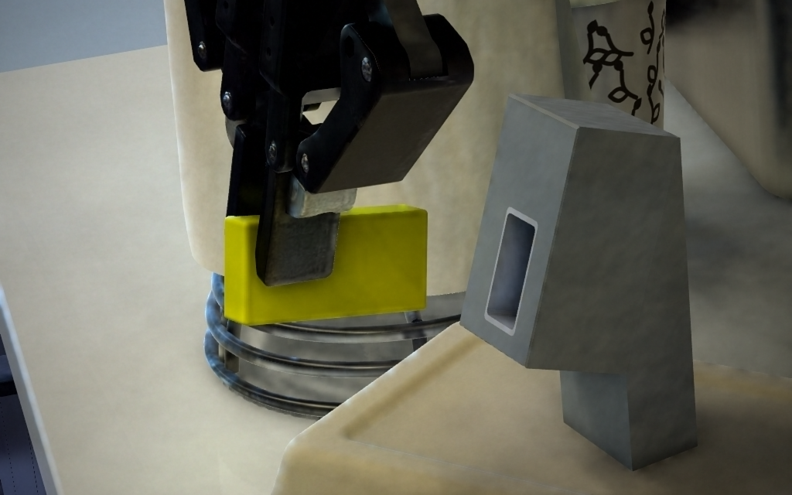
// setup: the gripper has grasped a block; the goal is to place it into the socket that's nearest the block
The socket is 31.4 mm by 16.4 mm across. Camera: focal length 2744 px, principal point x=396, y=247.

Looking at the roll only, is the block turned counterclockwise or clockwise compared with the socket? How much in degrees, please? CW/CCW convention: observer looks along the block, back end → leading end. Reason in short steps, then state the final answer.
Across its leading end, its midline runs from x=415, y=306 to x=417, y=206
Matched to the socket, that would run from x=411, y=304 to x=420, y=208
So it's rolled about 8° counterclockwise
Answer: 8° counterclockwise
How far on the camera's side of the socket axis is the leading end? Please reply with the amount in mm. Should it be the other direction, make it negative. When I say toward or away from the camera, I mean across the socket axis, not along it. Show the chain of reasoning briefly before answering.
Leading end at x=416, y=256, socket at x=510, y=271
Gap along the axis ≈ 31.3 mm
Pushed straight in, it lands at x=509, y=264
Its miss has a component of 2.1 px farther from the camera
Scale that way ≈ 1.8 px/mm
Offset = 2.1 / 1.8 = 1.2 mm
Answer: -1.2
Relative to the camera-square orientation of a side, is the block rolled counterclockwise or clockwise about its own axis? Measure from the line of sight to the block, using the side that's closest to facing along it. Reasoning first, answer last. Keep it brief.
Across its leading end, its midline runs from x=415, y=306 to x=417, y=206
Square to the camera, that would run from x=420, y=307 to x=412, y=206
So it's rolled about 11° clockwise
Answer: clockwise
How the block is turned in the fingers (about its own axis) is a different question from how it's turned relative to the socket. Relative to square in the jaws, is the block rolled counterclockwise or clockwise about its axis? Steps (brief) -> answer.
Across its leading end, its midline runs from x=415, y=306 to x=417, y=206
Square in the fingers, that would run from x=406, y=299 to x=426, y=212
So it's rolled about 22° counterclockwise
Answer: counterclockwise
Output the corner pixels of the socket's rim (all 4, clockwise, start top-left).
x=508, y=211, x=536, y=227, x=513, y=330, x=486, y=313
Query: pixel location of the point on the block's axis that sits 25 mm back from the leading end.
x=340, y=262
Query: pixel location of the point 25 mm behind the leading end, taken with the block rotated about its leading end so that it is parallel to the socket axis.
x=339, y=250
